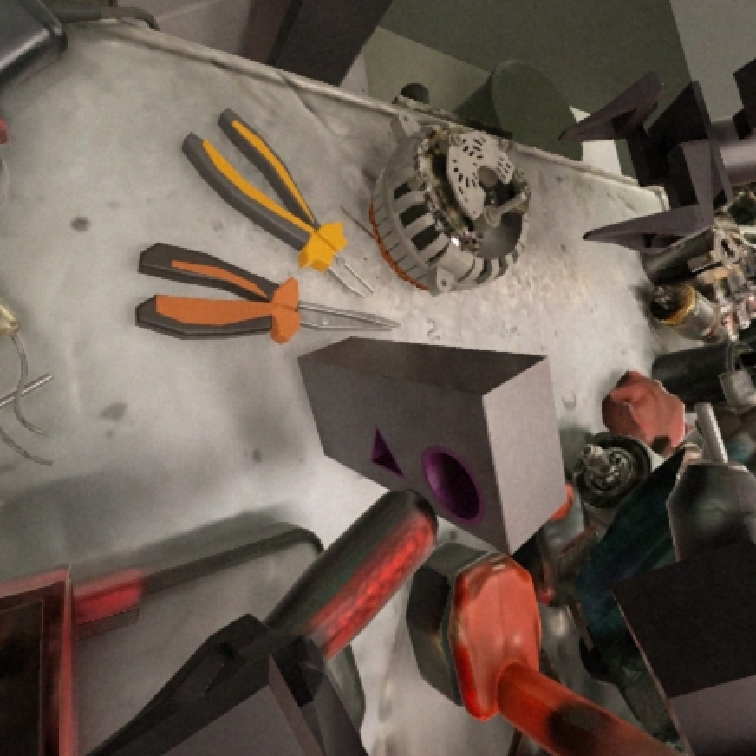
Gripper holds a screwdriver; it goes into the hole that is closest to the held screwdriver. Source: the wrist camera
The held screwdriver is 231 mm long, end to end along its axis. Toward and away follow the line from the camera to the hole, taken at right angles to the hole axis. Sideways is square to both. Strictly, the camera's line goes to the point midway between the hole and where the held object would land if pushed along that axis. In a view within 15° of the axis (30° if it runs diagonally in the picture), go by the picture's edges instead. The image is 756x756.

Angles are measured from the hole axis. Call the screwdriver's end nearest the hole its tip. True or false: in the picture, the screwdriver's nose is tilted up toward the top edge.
True

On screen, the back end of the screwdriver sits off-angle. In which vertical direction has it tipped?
Down

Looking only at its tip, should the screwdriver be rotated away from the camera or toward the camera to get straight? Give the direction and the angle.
Toward the camera, 2°

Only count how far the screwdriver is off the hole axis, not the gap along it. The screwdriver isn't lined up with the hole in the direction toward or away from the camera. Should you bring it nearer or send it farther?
Farther
